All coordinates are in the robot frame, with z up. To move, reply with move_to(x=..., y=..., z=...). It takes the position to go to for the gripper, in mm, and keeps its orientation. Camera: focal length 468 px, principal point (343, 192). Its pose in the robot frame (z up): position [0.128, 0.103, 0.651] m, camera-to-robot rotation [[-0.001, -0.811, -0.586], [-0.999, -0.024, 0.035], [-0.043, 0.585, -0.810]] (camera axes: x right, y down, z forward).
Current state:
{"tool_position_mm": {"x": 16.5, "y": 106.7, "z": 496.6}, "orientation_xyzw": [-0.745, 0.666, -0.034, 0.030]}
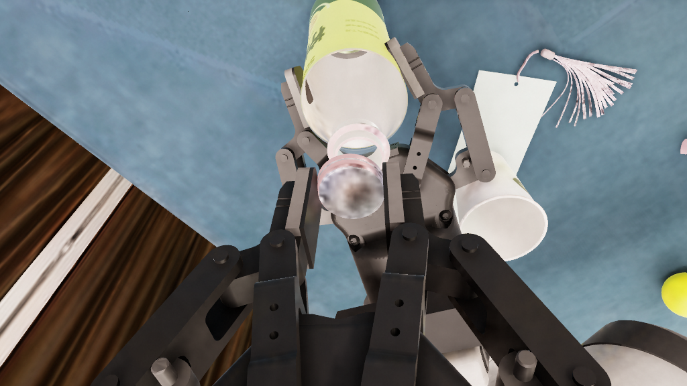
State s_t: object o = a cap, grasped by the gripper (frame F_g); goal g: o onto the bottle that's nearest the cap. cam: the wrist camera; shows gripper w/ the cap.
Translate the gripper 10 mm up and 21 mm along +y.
move_to(x=16.5, y=127.7, z=506.6)
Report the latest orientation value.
[-0.745, 0.666, -0.034, 0.030]
